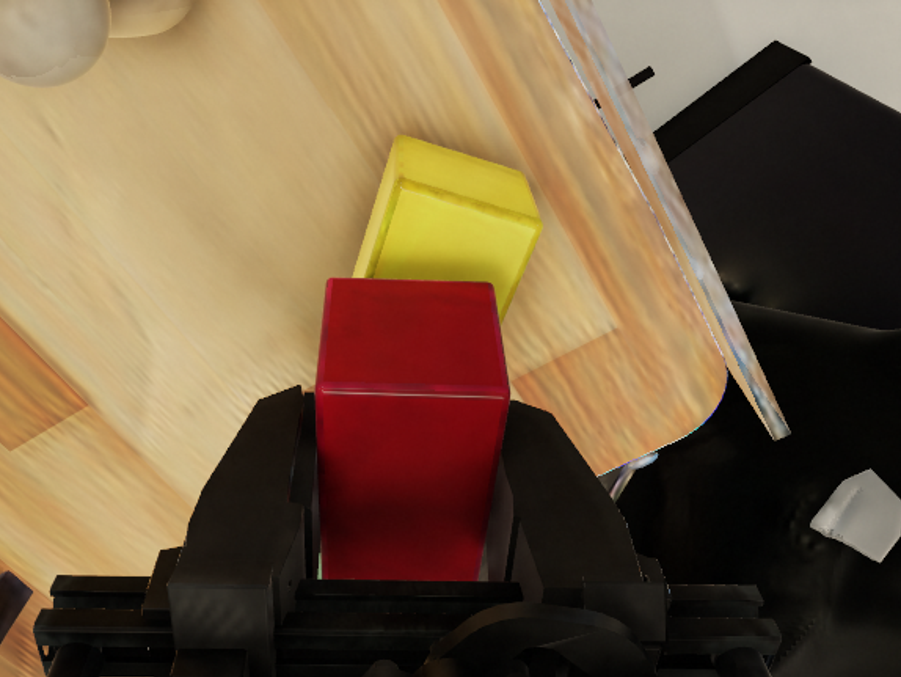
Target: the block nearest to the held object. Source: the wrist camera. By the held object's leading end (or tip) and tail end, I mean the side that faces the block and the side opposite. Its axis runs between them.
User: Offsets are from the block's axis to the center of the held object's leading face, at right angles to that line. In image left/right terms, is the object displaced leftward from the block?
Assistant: Yes
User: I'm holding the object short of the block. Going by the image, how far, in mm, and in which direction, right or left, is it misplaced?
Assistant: 3.9 mm, left
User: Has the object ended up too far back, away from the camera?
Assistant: Yes
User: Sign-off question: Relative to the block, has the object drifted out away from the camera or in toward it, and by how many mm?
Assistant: Out away from the camera, 9.9 mm
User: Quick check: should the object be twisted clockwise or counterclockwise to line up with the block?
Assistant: clockwise
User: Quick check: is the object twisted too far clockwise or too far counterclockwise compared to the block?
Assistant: counterclockwise
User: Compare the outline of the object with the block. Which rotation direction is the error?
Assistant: Counterclockwise
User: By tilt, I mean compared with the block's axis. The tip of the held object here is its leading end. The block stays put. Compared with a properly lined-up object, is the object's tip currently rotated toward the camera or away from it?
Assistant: The tip is rotated 9° toward the camera.
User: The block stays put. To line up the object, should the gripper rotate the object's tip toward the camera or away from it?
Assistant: Rotate the tip 9° away from the camera.
